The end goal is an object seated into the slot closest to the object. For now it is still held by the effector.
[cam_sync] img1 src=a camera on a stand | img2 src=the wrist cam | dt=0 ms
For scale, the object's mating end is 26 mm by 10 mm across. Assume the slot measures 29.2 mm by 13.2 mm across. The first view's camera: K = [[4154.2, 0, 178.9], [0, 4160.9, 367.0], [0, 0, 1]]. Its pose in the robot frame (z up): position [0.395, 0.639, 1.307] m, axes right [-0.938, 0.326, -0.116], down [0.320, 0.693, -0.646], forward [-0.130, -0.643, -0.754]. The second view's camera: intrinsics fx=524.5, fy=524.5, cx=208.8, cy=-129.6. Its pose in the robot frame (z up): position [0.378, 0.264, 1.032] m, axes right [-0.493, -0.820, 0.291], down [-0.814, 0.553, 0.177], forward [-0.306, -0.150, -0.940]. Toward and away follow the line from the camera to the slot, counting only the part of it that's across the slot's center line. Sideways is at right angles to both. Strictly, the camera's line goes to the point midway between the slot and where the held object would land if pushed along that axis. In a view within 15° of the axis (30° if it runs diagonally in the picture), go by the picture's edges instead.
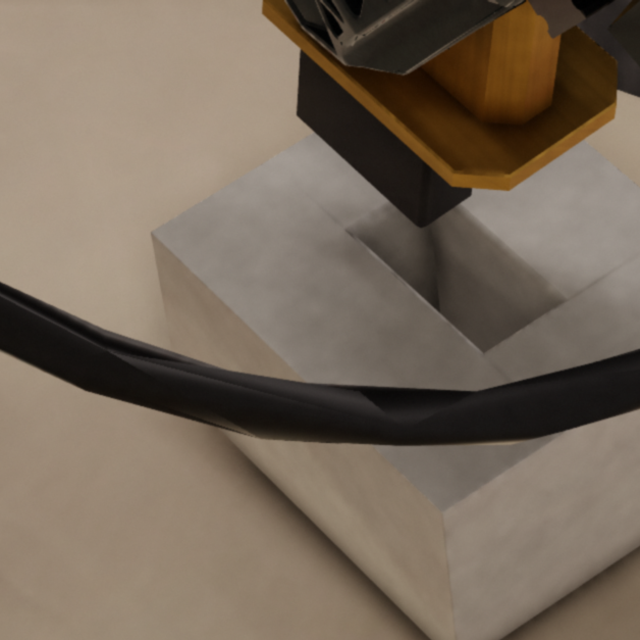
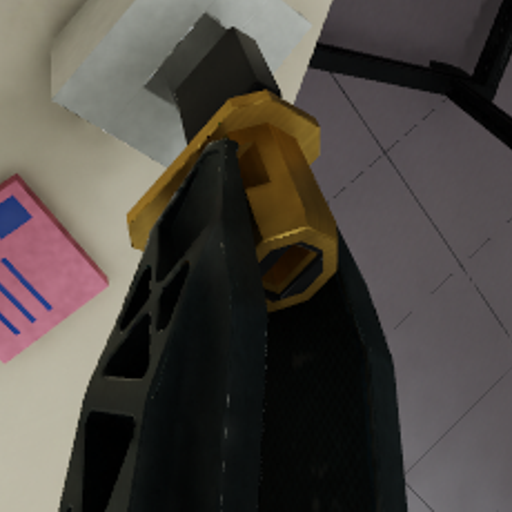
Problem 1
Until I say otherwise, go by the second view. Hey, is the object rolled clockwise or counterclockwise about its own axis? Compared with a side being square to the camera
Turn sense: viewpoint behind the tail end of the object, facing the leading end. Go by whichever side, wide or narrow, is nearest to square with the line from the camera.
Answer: counterclockwise

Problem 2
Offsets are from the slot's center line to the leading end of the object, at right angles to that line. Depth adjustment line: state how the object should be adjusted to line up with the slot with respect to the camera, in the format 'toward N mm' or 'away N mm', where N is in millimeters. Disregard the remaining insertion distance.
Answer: away 7.1 mm

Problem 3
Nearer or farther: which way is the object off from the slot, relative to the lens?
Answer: Nearer

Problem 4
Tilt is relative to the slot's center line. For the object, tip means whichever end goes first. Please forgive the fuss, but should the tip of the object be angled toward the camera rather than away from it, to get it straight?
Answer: No

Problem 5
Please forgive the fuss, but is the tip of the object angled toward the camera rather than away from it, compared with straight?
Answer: Yes

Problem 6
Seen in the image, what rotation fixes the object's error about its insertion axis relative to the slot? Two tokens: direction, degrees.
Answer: clockwise 4

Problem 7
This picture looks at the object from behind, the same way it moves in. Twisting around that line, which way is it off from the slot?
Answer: Counterclockwise.

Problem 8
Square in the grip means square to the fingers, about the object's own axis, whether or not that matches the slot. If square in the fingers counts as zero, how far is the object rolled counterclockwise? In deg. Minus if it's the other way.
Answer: 1
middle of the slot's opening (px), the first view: (454, 263)
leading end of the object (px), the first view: (383, 155)
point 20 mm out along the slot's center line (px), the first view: (444, 163)
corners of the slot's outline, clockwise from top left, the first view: (347, 228), (426, 178), (564, 299), (482, 352)
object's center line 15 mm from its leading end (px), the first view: (389, 84)
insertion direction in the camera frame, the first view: [0.12, 0.65, 0.75]
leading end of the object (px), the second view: (214, 64)
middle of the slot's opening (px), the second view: (191, 60)
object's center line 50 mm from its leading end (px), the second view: (274, 235)
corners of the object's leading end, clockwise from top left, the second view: (230, 23), (256, 39), (198, 104), (171, 91)
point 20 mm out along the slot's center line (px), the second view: (209, 96)
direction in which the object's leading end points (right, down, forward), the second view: [-0.22, -0.32, 0.92]
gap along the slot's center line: 18.7 mm
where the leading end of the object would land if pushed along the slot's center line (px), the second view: (196, 33)
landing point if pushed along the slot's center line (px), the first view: (393, 248)

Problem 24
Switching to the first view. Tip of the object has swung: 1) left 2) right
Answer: 1
